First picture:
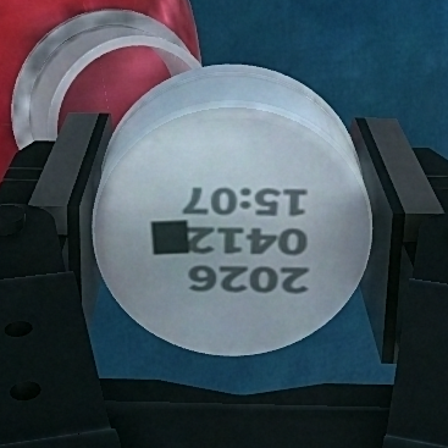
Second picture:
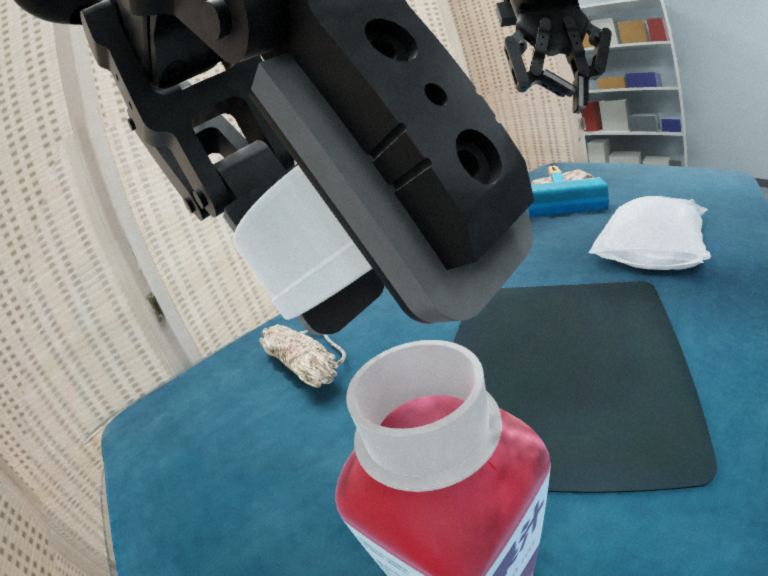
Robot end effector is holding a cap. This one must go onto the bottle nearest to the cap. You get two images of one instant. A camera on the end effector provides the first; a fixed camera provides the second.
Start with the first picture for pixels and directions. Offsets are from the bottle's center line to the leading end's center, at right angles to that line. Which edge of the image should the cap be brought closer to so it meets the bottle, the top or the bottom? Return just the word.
top
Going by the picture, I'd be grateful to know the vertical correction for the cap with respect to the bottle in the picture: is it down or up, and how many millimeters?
Up, 2.8 mm
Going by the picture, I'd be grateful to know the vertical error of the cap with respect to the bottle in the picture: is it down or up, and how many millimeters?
Down, 2.8 mm
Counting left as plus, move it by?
4.2 mm
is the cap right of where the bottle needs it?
yes
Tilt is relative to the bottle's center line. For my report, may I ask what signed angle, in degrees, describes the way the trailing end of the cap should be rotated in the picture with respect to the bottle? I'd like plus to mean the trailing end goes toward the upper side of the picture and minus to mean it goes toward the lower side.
+9°
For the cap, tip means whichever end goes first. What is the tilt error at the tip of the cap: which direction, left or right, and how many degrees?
Right, 22°
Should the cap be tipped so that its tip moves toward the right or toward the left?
Its tip should move toward the left.
